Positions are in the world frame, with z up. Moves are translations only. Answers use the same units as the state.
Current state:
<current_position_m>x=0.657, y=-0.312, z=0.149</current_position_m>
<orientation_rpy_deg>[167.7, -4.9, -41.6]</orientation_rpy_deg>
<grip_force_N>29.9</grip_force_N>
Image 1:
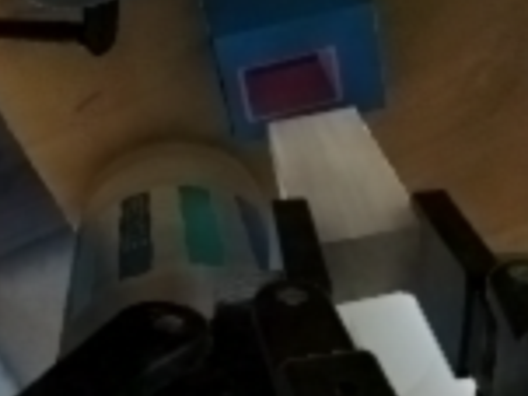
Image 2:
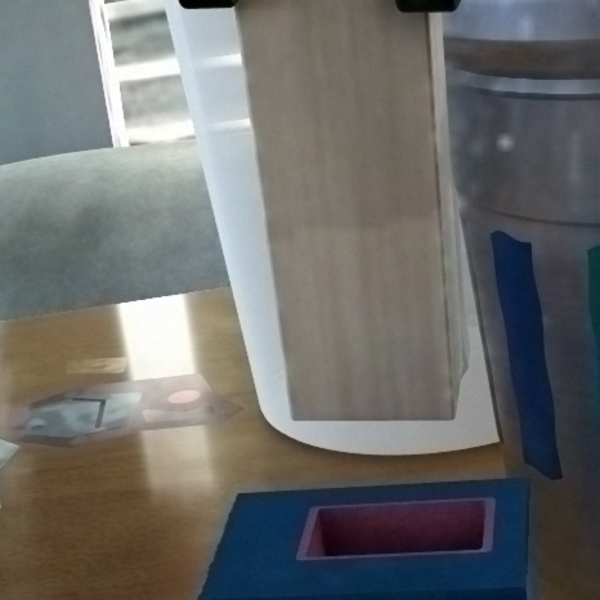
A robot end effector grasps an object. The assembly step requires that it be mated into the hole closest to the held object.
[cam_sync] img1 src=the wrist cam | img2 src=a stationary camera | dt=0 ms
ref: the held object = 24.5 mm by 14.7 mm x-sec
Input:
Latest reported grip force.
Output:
29.9 N

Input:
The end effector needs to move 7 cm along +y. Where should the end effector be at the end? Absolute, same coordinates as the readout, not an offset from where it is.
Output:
x=0.657, y=-0.242, z=0.149

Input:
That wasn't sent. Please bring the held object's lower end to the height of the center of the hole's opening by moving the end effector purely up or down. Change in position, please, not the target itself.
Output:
x=0.000, y=0.000, z=-0.019
